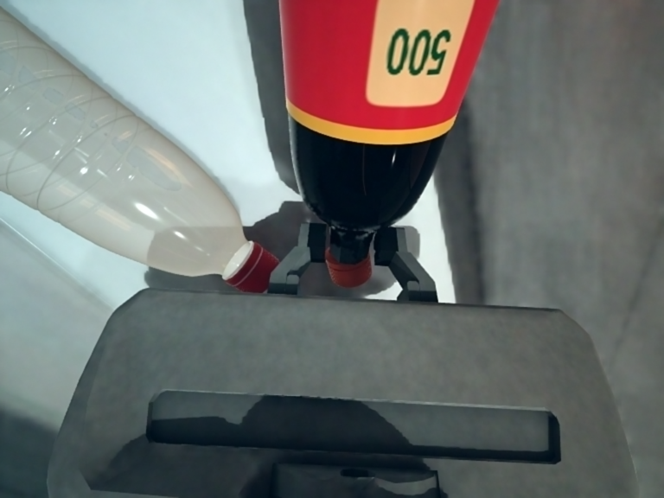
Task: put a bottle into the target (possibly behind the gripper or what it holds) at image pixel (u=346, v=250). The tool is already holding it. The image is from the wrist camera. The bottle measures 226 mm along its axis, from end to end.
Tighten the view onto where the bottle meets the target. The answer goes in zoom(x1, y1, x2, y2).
zoom(210, 110, 400, 300)
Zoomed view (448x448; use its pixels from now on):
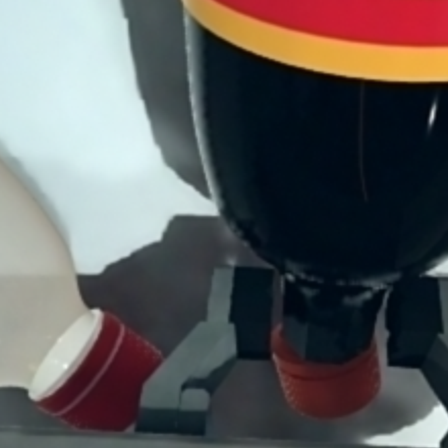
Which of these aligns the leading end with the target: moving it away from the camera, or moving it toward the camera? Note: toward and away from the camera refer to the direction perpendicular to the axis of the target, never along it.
away
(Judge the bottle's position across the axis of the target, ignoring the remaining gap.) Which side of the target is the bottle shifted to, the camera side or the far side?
The camera side, 9.1 mm.
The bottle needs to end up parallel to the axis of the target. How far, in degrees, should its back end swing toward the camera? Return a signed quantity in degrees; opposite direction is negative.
-16
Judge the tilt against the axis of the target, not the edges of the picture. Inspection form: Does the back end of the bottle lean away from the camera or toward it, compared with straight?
The back end leans 16° toward the camera.
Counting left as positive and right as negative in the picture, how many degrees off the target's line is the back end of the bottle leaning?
-13°
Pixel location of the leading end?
[326, 329]
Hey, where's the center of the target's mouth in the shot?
[321, 331]
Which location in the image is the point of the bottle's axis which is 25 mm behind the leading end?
[336, 258]
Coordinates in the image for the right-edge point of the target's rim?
[366, 322]
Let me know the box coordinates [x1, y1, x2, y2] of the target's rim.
[278, 307, 366, 358]
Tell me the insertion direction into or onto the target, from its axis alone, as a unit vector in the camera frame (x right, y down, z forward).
[0.20, 0.82, 0.53]
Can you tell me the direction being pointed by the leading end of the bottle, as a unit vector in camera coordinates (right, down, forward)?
[-0.05, 0.67, 0.74]
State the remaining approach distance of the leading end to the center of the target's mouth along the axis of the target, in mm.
6.2 mm
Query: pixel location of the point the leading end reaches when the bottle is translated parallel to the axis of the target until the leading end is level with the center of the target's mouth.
[330, 348]
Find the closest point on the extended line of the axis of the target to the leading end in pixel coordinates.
[317, 313]
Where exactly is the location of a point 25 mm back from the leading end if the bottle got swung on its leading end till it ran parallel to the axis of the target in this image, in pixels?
[309, 245]
